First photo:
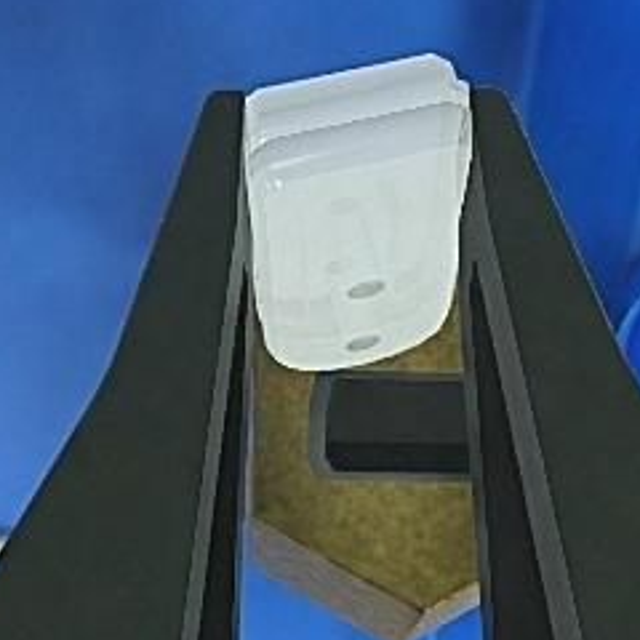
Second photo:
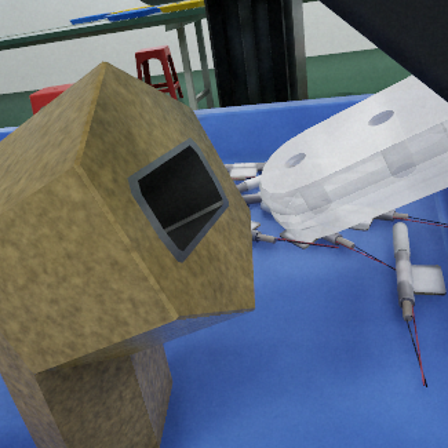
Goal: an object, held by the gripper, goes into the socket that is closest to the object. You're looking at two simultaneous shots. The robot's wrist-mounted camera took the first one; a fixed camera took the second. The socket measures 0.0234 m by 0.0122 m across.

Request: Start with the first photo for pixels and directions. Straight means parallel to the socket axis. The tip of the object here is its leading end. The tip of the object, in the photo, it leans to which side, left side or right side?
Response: right
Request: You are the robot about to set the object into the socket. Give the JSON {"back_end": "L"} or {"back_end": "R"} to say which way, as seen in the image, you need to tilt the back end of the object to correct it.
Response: {"back_end": "R"}
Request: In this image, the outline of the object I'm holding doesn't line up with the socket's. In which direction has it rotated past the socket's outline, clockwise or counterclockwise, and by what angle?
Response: Counterclockwise, 15.0°.
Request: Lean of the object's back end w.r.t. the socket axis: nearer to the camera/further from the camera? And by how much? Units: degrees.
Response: 0.2 degrees further
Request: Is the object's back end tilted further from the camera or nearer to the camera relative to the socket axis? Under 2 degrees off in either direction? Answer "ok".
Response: ok
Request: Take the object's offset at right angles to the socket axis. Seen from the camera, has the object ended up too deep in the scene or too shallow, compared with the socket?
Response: Too deep
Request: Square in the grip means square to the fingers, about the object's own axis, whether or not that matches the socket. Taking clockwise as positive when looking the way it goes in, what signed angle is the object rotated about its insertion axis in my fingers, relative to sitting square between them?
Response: -13.4°
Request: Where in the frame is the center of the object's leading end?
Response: (351, 329)
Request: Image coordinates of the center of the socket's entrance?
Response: (422, 426)
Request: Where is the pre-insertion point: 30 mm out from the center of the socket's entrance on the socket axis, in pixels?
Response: (457, 336)
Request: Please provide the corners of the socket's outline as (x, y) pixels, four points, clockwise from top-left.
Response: (326, 377), (514, 381), (519, 473), (324, 471)
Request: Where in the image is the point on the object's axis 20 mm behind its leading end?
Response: (353, 256)
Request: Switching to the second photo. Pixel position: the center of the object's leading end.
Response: (269, 202)
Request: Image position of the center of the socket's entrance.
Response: (186, 193)
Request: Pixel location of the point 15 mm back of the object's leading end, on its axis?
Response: (350, 164)
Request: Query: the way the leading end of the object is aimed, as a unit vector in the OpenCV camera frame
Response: [-0.83, 0.36, 0.42]
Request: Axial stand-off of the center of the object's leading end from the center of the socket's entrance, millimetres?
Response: 8.3 mm
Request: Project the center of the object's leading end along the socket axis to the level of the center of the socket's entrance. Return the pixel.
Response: (230, 220)
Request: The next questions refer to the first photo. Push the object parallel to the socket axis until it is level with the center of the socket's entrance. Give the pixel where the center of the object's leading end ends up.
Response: (346, 354)
